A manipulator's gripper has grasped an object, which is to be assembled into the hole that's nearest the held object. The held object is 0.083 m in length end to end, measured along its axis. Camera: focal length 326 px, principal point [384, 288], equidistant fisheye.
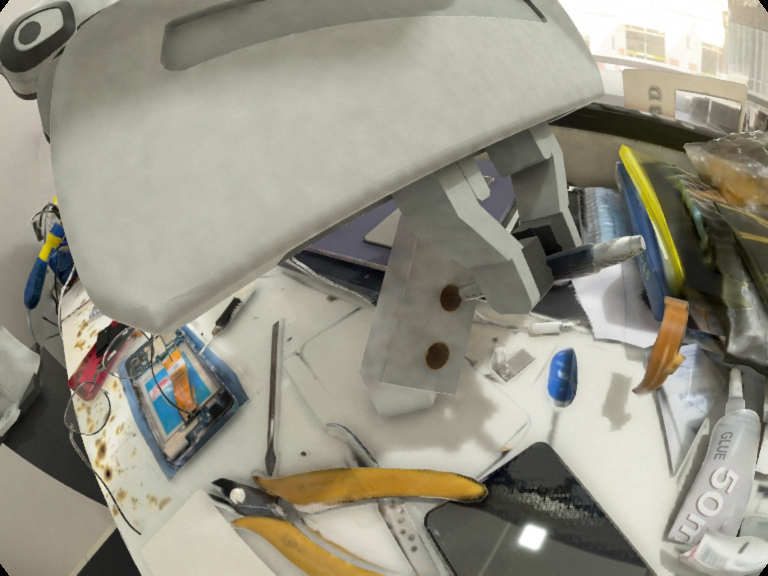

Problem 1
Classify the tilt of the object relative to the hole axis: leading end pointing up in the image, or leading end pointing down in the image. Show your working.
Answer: Leading end at [464, 292]
50 mm back along its center line: [552, 268]
If it were straight, that would be at [560, 287]
The difference has a component of 18.4 px up in the image
At about 3.13 px/mm, that's 18.4 / 3.13 = 5.9 mm
Its rear end leans asin(5.9 / 50) = 7° that way, so its leading end points down in the image
Answer: Down

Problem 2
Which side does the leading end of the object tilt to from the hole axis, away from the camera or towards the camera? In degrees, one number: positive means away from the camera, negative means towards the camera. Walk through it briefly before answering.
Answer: If it were straight, the object would be seen about 40° from end-on
It's seen about 37° from end-on
Its rear end leans 40 - 37 = 3° towards the camera, so its leading end points away from the camera
Answer: 3

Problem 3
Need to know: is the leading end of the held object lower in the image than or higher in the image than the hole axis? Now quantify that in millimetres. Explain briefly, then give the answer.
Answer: Leading end at [464, 292], hole at [451, 298]
Gap along the axis ≈ 9.3 mm
Pushed straight in, it lands at [451, 293]
Its miss has a component of 5.0 px up in the image
Scale that way ≈ 2.17 px/mm
Offset = 5.0 / 2.17 = 2.3 mm
Answer: Higher, 2.3 mm

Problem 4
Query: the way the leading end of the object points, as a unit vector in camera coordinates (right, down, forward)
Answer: [-0.36, 0.16, 0.92]

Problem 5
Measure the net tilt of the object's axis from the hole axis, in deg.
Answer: 8 degrees
